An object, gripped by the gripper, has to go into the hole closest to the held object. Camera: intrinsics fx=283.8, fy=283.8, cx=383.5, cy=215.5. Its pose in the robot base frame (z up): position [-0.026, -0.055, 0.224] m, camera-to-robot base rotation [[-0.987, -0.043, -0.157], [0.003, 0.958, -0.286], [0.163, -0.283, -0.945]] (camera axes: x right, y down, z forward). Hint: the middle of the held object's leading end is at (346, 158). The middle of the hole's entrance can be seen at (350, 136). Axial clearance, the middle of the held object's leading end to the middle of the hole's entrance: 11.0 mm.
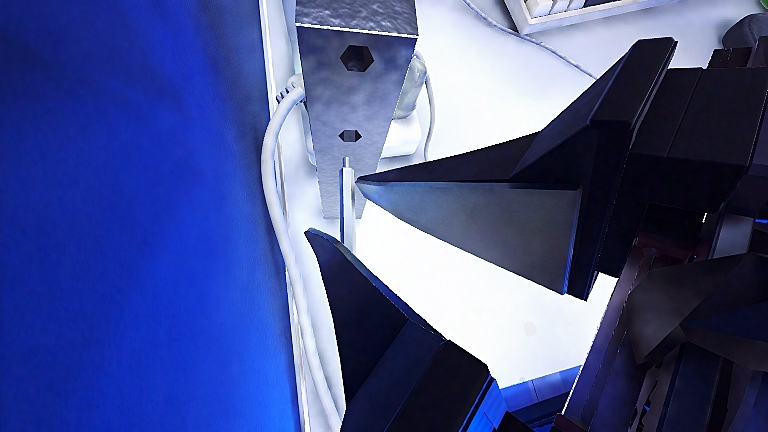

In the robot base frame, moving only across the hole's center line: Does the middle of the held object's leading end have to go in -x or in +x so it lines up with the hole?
-x

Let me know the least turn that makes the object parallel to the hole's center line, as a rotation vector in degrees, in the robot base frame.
[-1, 0, 0]

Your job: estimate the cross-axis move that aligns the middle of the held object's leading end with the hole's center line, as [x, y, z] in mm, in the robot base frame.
[-1.8, -0.1, -2.1]

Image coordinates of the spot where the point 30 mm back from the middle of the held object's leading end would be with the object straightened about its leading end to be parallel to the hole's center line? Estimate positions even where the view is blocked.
(348, 235)

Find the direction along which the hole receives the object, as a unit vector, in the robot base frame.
[0.05, -1.00, 0.00]

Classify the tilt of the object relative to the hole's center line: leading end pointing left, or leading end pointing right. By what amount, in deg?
0°

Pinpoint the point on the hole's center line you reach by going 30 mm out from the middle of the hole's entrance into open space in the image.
(352, 207)

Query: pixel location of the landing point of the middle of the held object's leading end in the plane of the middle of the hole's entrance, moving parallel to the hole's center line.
(345, 133)

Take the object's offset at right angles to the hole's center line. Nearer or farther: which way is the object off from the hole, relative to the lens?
Nearer

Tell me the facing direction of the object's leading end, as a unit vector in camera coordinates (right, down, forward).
[-0.06, -0.95, 0.30]

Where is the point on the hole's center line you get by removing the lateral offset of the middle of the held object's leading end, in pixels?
(350, 161)

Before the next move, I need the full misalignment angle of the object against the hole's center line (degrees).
1°
